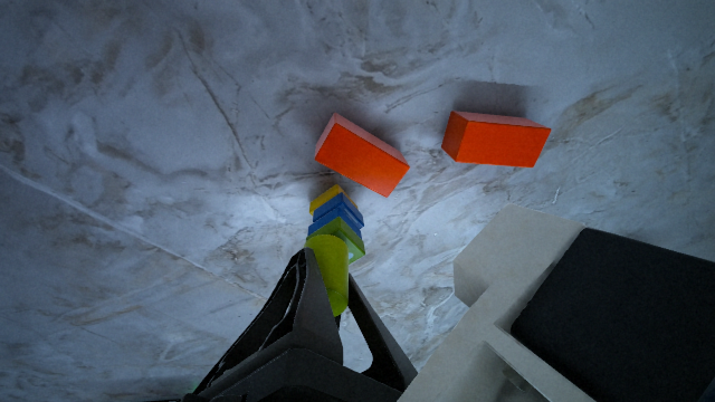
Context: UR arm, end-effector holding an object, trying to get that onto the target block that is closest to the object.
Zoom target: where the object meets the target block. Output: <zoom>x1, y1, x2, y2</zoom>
<zoom>240, 150, 400, 310</zoom>
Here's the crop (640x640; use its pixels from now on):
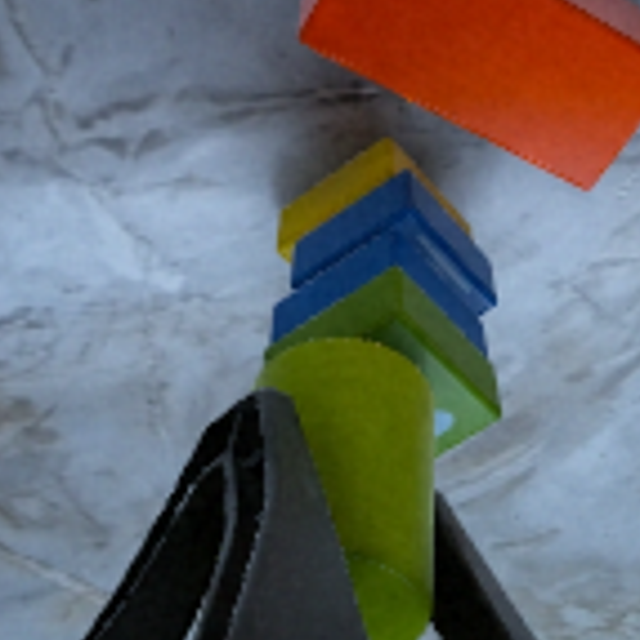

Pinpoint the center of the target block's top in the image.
[382, 412]

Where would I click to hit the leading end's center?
[343, 401]

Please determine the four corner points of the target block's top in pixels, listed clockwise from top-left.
[253, 406], [398, 311], [506, 418], [368, 502]

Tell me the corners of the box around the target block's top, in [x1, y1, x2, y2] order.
[253, 311, 506, 502]

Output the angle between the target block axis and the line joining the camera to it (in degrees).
42

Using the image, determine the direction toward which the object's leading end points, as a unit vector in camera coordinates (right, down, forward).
[-0.01, -0.59, 0.81]

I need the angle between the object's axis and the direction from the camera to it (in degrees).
46

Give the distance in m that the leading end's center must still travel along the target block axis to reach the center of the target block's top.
0.003 m

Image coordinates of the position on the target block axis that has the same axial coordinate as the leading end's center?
[382, 425]

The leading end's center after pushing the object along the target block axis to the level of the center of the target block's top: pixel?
[343, 388]

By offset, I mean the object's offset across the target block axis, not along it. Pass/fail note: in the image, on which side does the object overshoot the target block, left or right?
Left

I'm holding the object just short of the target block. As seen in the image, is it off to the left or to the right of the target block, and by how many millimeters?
To the left, 6 mm

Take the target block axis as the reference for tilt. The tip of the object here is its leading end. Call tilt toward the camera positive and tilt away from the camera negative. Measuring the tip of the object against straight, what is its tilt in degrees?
+5°

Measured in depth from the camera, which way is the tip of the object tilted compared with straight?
Toward the camera

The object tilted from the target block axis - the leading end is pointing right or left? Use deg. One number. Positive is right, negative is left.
+4

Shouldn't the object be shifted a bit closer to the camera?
No

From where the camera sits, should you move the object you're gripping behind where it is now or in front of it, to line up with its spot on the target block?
Behind

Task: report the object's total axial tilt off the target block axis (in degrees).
6
